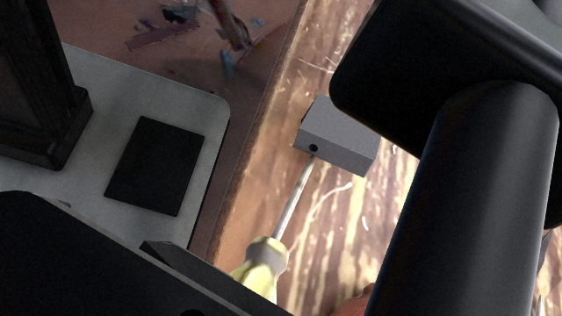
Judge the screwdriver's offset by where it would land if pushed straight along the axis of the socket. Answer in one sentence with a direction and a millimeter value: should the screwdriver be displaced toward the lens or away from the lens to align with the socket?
It should be displaced 4.1 mm toward the lens.
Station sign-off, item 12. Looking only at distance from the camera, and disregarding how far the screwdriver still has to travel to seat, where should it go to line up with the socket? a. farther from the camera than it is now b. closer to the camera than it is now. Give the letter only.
b
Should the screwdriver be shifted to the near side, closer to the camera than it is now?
Yes
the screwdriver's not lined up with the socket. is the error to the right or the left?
to the right
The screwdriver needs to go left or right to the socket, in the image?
Left
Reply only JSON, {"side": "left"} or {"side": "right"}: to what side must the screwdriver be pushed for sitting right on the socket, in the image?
{"side": "left"}
